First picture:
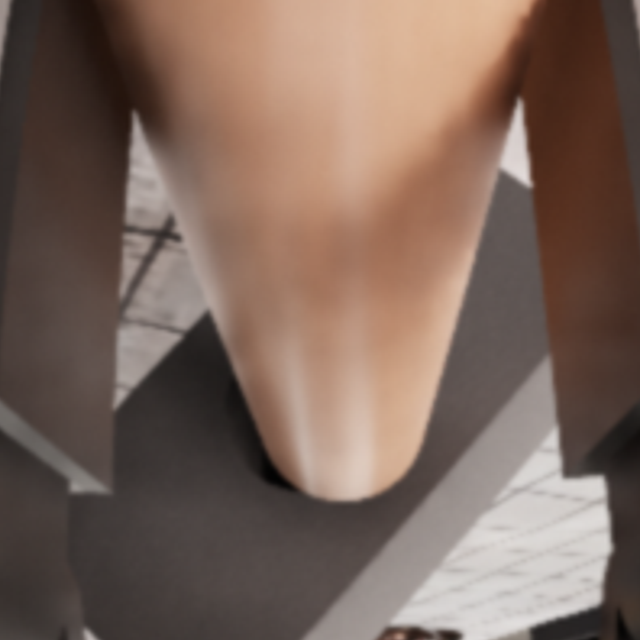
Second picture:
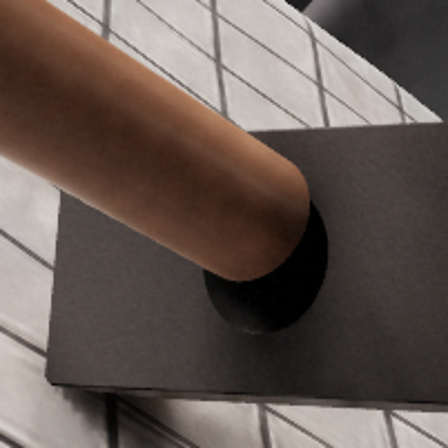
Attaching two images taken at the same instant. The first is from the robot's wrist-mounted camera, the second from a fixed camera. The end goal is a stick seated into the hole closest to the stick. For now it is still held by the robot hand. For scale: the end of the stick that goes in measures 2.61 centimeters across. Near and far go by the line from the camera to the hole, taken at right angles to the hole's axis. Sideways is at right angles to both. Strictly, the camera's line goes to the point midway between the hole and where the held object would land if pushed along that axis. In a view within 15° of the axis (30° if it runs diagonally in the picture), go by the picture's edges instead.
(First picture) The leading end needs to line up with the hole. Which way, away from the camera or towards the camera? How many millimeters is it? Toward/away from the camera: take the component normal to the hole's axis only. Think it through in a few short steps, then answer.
The first picture: leading end at (342, 421), hole at (311, 404)
The second picture: leading end at (255, 219), hole at (264, 257)
Let g be the gap along the axis, d the offset away from the first picture's camera, and s the offset to the right in the first picture
s ≈ 3.0 mm
In the first picture it looks -4.8 mm out along the axis: 0.4 g + 0.92 d - 0.02 s = -4.8
In the second picture it looks 3.3 mm out along the axis: 0.59 g + 0.14 d + 0.8 s = 3.3
Solving: g = 3.1 mm, d = -6.5 mm
Final answer: 6.5 mm away
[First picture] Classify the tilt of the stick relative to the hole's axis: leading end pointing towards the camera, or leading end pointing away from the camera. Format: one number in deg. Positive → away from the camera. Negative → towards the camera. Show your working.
Leading end at (342, 421)
50 mm back along its center line: (339, 327)
If it were straight, that would be at (269, 282)
The difference has a component of 69.4 px towards the camera
At about 7.54 px/mm, that's 69.4 / 7.54 = 9.2 mm
Its rear end leans asin(9.2 / 50) = 11° that way, so its leading end points away from the camera
Final answer: 11
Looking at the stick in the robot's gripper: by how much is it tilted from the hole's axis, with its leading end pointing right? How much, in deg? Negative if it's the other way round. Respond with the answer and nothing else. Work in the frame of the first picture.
-5
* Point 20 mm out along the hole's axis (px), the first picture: (284, 358)
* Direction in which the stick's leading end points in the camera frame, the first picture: [-0.05, 0.33, 0.94]
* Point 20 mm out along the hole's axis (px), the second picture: (202, 243)
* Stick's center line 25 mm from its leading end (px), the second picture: (178, 172)
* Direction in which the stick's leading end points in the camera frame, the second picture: [0.54, 0.31, 0.78]
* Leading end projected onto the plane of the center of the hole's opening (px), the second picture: (264, 221)
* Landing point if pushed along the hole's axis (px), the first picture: (345, 427)
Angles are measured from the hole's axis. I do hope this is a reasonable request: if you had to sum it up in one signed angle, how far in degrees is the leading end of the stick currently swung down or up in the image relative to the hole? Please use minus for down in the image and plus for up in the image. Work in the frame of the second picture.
-11°
